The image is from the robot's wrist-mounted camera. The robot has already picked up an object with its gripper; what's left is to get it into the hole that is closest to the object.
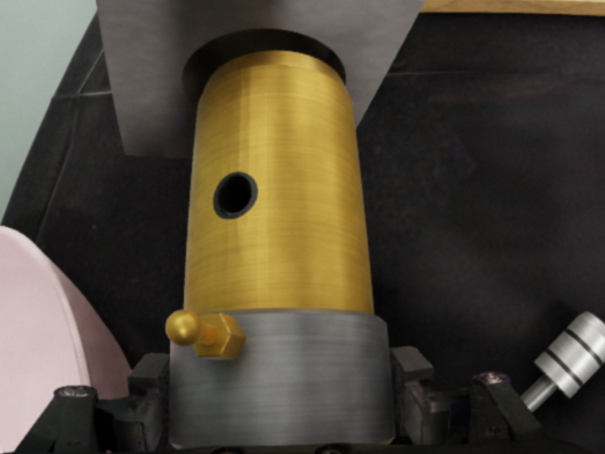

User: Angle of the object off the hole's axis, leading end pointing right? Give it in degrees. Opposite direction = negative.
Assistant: 1
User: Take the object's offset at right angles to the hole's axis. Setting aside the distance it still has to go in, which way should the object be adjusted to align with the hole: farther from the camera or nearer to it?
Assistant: Nearer
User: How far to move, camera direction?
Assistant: 5.1 mm toward the camera.
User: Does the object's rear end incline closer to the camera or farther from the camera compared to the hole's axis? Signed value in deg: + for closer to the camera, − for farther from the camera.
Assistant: 1
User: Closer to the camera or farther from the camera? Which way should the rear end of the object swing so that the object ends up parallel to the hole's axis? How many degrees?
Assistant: 1° farther
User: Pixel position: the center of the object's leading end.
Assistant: [275, 96]
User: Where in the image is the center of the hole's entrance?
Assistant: [263, 85]
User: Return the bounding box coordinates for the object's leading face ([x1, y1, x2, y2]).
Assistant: [204, 49, 345, 134]
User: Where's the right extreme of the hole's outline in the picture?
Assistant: [345, 84]
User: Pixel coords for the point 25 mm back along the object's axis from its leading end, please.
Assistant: [275, 163]
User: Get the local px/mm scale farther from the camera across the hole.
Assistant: 1.9
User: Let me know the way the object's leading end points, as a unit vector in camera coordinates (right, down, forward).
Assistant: [-0.04, -0.84, 0.54]
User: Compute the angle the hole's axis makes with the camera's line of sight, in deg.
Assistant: 53
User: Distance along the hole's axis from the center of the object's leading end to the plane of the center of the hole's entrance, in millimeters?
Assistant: 1.0 mm
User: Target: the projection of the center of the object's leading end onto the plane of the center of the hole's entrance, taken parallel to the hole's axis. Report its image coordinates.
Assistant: [275, 94]
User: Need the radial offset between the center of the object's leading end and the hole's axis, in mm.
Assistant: 6.2
